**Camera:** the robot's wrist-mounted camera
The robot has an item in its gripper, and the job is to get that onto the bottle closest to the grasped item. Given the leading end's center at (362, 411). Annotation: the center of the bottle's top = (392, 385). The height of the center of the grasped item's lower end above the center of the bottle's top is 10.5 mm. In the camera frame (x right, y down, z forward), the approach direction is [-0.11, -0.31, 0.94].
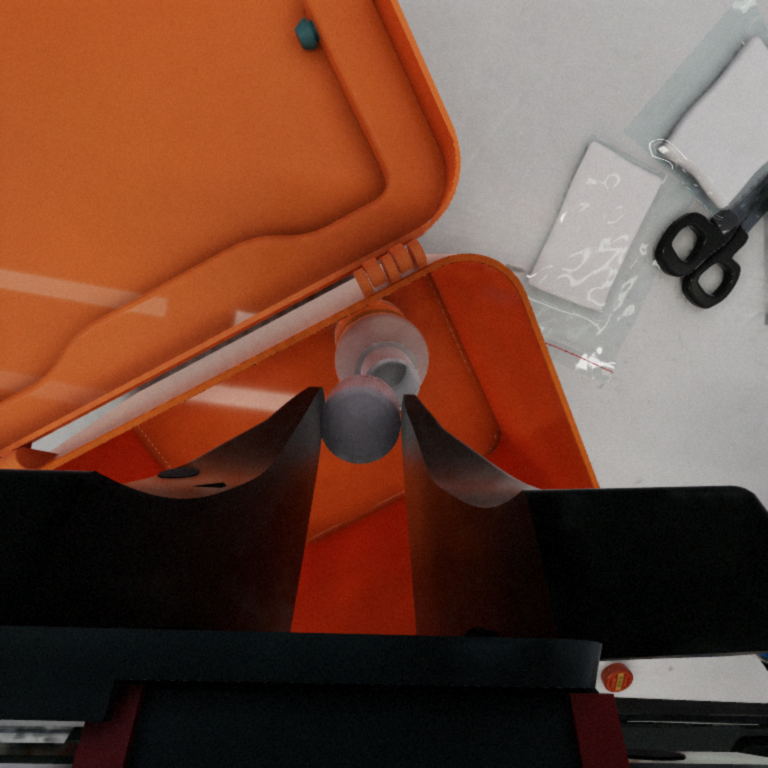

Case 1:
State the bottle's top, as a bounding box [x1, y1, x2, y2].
[363, 357, 420, 412]
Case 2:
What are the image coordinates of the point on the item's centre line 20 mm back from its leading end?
(359, 426)
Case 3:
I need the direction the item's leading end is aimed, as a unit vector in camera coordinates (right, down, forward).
[-0.01, -0.19, 0.98]
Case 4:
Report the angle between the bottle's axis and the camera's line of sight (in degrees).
20°
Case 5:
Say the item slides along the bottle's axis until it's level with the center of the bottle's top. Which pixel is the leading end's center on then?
(360, 401)
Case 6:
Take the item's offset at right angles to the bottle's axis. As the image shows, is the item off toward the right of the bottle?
No
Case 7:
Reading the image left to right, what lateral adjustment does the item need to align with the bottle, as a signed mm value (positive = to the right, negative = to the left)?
+13.7 mm
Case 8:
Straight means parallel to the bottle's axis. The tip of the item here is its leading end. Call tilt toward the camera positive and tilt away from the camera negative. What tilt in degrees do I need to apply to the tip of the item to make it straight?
+8°
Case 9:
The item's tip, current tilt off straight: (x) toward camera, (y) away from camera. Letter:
y
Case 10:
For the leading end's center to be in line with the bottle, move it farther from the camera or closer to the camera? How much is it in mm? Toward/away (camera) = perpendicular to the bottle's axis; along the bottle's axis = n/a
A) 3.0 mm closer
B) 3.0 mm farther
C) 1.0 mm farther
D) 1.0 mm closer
A
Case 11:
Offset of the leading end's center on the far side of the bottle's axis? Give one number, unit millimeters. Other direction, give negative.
3.0
